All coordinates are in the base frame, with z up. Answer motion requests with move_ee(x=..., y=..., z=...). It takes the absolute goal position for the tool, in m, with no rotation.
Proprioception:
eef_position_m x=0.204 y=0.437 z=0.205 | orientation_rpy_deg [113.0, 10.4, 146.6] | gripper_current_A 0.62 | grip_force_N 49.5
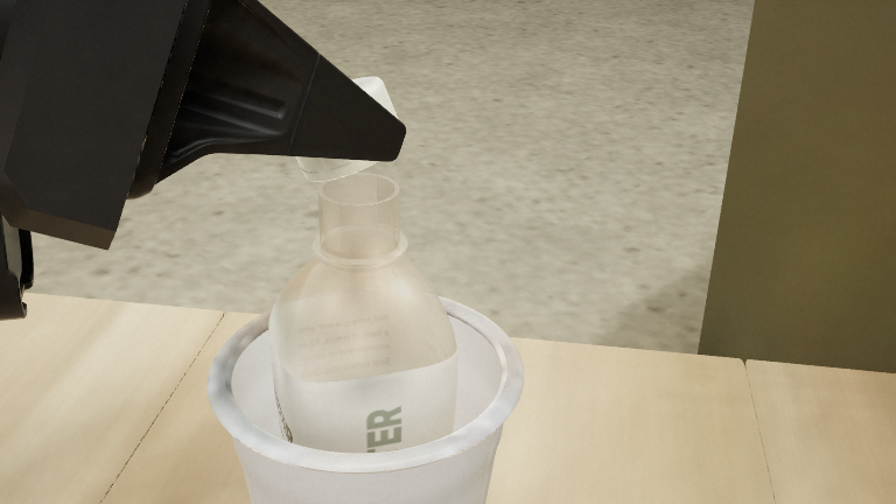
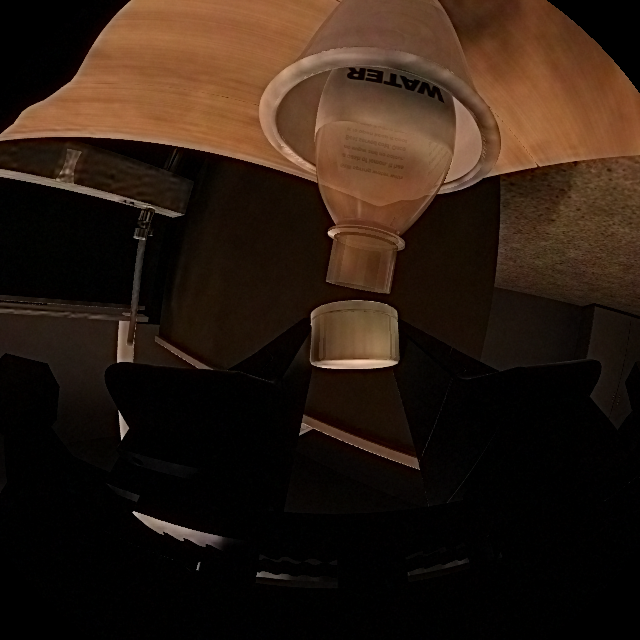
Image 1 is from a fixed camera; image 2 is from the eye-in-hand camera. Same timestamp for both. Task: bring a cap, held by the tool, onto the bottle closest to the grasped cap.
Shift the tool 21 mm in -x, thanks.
move_ee(x=0.183, y=0.437, z=0.205)
